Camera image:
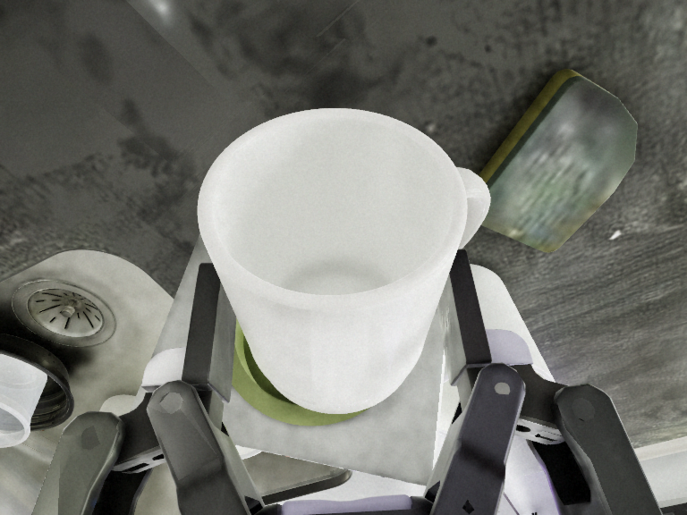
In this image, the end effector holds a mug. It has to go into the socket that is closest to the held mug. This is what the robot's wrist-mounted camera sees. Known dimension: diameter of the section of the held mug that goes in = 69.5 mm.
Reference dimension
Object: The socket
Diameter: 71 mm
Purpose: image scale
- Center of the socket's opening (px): (314, 321)
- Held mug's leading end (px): (337, 334)
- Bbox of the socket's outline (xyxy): [233, 249, 395, 406]
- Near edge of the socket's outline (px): (328, 404)
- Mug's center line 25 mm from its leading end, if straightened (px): (335, 314)
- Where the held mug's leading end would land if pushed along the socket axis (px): (337, 337)

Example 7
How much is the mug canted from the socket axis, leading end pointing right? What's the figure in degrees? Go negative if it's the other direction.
-2

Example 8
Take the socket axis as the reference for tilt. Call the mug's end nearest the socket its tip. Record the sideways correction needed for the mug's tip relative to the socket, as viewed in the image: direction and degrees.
Right, 2°

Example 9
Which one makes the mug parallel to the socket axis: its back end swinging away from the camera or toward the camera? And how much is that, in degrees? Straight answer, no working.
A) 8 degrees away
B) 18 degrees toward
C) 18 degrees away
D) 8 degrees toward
D

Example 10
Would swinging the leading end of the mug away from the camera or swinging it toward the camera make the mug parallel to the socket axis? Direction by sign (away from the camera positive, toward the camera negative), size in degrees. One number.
+8

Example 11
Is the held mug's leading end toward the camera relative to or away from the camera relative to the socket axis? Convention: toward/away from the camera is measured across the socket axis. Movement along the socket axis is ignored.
Toward

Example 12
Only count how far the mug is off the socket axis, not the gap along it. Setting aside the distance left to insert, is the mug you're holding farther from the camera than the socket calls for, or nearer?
Nearer
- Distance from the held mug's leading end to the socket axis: 12.5 mm
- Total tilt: 9 degrees
